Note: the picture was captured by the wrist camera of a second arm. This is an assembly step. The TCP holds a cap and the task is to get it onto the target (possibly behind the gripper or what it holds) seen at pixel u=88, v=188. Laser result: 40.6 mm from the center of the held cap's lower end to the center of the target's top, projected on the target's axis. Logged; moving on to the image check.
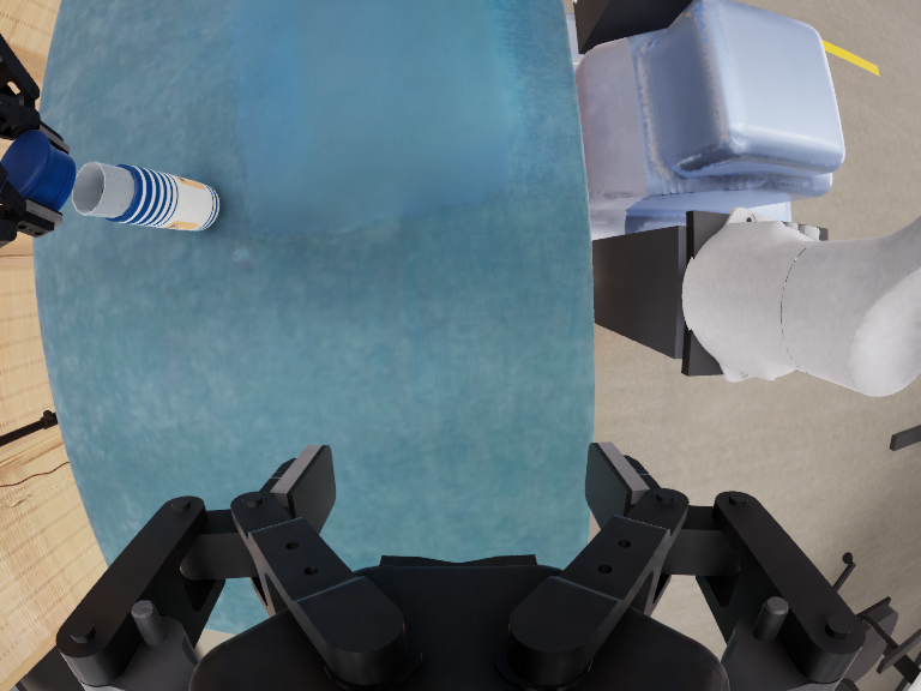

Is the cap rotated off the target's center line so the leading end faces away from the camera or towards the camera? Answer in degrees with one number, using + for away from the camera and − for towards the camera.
6
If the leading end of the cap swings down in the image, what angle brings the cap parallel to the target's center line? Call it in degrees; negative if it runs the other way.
-15
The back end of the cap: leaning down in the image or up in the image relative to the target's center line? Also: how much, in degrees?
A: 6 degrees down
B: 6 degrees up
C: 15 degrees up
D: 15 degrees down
C
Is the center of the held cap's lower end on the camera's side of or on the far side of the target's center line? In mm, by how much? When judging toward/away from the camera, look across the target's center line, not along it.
camera's side, 3.4 mm
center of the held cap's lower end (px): [51, 185]
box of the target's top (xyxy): [72, 161, 105, 215]
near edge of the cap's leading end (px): [72, 189]
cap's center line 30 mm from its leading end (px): [25, 169]
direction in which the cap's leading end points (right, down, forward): [-0.16, 0.06, 0.98]
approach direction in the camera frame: [0.00, -0.17, 0.98]
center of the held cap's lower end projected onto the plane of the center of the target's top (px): [90, 191]
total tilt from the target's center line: 16 degrees
